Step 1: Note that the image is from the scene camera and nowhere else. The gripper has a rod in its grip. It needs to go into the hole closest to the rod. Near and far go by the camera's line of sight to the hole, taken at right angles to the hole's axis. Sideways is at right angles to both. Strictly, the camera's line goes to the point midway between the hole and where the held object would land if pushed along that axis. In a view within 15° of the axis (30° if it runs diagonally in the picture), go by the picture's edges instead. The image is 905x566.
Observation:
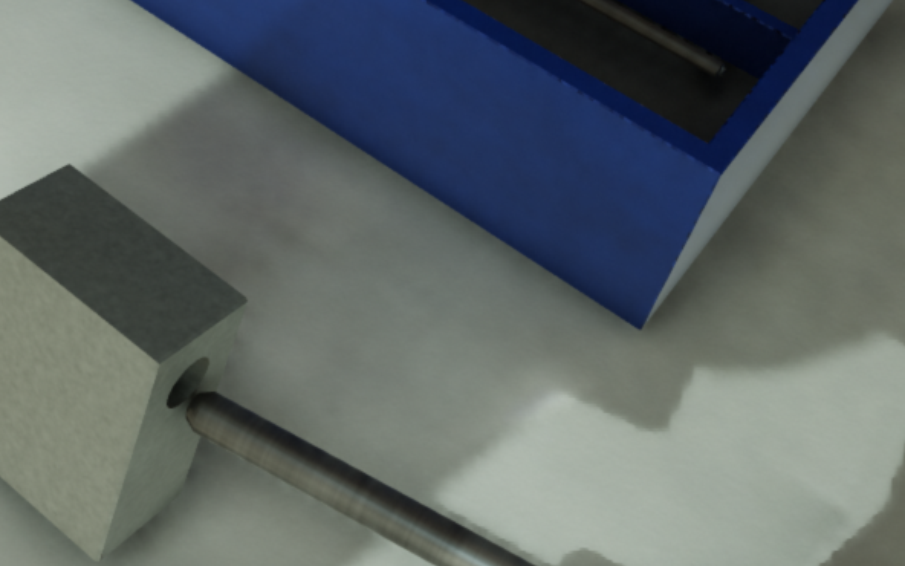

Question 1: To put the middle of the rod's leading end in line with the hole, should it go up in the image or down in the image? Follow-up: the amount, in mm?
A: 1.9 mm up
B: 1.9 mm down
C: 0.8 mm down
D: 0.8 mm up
A
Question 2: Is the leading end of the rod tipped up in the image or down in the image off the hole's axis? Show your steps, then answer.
Leading end at (191, 404)
30 mm back along its center line: (394, 516)
If it were straight, that would be at (370, 549)
The difference has a component of 41.1 px up in the image
At about 8.02 px/mm, that's 41.1 / 8.02 = 5.1 mm
Its back end leans asin(5.1 / 30) = 10° that way, so its leading end points down in the image
Answer: down
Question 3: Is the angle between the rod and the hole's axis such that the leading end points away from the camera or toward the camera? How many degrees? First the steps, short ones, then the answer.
If it were straight, the rod would be seen about 72° from end-on
It's seen about 77° from end-on
Its back end leans 77 - 72 = 5° away from the camera, so its leading end points toward the camera
Answer: 5° toward
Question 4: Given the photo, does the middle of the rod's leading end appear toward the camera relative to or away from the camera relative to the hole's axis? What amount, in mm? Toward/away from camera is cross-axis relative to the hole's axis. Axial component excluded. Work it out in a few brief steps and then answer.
Leading end at (191, 404), hole at (188, 382)
Gap along the axis ≈ 0.5 mm
Pushed straight in, it lands at (188, 402)
Its miss has a component of 12.5 px away from the camera
Scale that way ≈ 2.39 px/mm
Offset = 12.5 / 2.39 = 5.2 mm
Answer: 5.2 mm away
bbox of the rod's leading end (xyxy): [181, 386, 202, 422]
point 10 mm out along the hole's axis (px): (246, 429)
